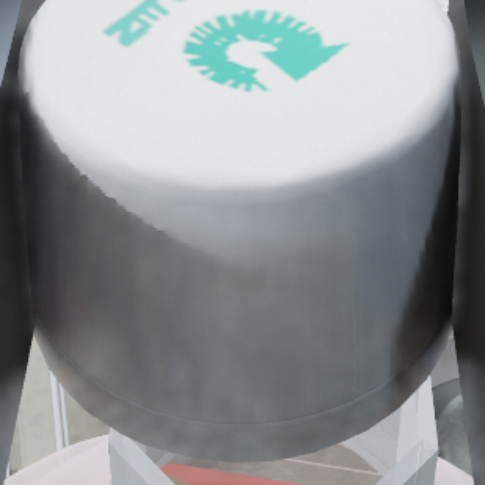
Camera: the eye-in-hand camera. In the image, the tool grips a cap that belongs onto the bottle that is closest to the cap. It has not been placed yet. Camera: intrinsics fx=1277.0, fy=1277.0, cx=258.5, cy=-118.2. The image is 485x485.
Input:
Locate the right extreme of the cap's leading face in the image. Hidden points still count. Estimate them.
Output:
(456, 274)
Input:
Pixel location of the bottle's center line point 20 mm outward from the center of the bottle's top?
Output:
(278, 207)
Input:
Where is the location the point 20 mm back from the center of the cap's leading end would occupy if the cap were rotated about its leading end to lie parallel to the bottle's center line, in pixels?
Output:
(244, 71)
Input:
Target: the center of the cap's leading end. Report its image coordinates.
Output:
(243, 273)
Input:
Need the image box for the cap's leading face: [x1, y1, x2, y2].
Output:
[30, 129, 455, 465]
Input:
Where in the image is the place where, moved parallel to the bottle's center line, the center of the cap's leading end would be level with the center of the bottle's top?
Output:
(242, 366)
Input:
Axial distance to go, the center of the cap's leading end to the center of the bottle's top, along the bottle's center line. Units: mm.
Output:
10.9 mm
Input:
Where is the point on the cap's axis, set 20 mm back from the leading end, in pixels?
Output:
(239, 70)
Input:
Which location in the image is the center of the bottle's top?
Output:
(273, 387)
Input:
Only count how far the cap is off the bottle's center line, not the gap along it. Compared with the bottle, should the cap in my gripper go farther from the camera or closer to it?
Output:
It should go closer to the camera.
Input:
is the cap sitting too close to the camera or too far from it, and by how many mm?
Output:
too far from the camera, 1.9 mm
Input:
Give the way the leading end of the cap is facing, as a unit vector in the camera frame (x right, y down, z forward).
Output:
[0.00, 0.86, 0.52]
